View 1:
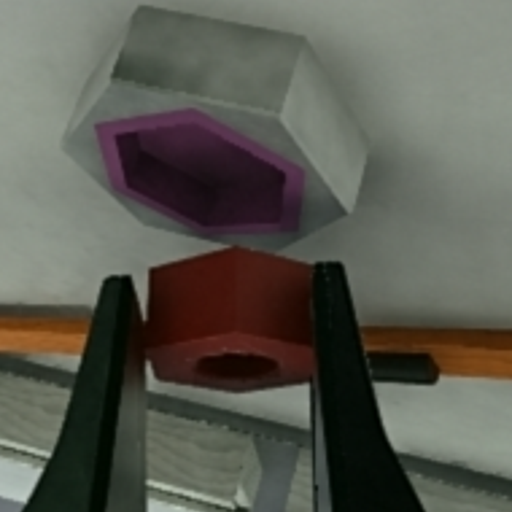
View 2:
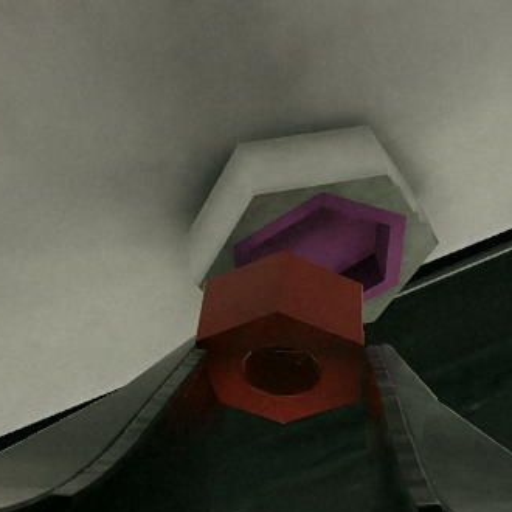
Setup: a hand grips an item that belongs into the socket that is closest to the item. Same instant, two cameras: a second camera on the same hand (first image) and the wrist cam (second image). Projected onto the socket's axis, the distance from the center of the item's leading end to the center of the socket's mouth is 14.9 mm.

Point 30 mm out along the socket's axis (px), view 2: (360, 384)

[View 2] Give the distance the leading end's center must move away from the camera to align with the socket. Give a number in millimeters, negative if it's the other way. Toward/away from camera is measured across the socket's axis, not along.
7.5

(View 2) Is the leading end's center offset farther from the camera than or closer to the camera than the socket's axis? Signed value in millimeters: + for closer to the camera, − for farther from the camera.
7.5
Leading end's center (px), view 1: (237, 286)
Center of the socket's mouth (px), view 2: (321, 265)
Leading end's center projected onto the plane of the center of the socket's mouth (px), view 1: (260, 210)

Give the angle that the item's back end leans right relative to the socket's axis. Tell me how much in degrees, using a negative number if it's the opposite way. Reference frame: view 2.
-15

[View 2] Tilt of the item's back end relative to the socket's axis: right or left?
Left

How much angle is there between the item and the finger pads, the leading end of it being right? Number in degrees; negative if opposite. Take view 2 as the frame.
0
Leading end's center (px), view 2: (285, 311)
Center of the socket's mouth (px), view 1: (200, 180)

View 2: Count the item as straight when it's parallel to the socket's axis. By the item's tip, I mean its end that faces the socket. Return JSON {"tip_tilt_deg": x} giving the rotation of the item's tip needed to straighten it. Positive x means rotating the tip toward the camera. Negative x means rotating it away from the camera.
{"tip_tilt_deg": 4}
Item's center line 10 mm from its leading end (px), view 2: (281, 354)
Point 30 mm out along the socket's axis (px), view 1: (145, 341)
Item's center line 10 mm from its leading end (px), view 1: (237, 343)
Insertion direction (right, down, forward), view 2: [-0.24, -0.72, 0.65]
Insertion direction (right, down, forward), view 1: [0.29, -0.88, 0.37]
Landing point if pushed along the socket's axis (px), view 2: (269, 255)
